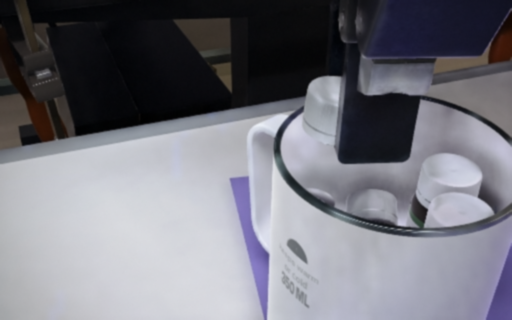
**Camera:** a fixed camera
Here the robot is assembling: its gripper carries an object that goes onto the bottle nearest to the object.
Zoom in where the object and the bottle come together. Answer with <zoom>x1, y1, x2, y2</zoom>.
<zoom>220, 90, 420, 290</zoom>
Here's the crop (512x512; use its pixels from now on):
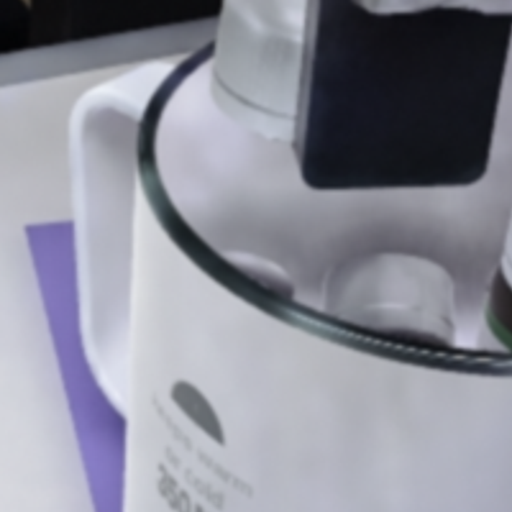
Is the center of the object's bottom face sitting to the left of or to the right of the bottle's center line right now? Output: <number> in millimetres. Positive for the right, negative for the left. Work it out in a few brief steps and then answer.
Bottom at (297, 99), bottle at (235, 286)
Gap along the axis ≈ 35.3 mm
Pushed straight on, it lands at (273, 323)
Its miss has a component of 41.7 px to the right
Scale that way ≈ 7.38 px/mm
Offset = 41.7 / 7.38 = 5.7 mm
=> +5.7
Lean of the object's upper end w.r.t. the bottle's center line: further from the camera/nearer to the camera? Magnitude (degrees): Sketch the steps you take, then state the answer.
Bottom at (297, 99)
10 mm back along its center line: (310, 26)
If it were straight, that would be at (305, 26)
The difference has a component of 1.0 px further from the camera
At about 4.09 px/mm, that's 1.0 / 4.09 = 0.2 mm
Its upper end leans asin(0.2 / 10) = 1° that way, so its bottom points nearer to the camera
=> 1° further
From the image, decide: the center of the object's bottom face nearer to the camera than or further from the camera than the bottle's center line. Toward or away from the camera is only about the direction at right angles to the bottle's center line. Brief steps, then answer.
Bottom at (297, 99), bottle at (235, 286)
Gap along the axis ≈ 35.3 mm
Pushed straight on, it lands at (273, 323)
Its miss has a component of 32.1 px nearer to the camera
Scale that way ≈ 4.62 px/mm
Offset = 32.1 / 4.62 = 6.9 mm
=> Nearer
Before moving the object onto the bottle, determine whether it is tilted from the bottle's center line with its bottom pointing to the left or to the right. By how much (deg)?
4° left
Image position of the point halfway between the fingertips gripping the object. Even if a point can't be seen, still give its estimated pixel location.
(366, 111)
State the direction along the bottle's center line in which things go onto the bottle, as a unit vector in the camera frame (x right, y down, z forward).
[-0.02, 0.82, 0.57]
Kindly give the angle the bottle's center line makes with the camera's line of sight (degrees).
52
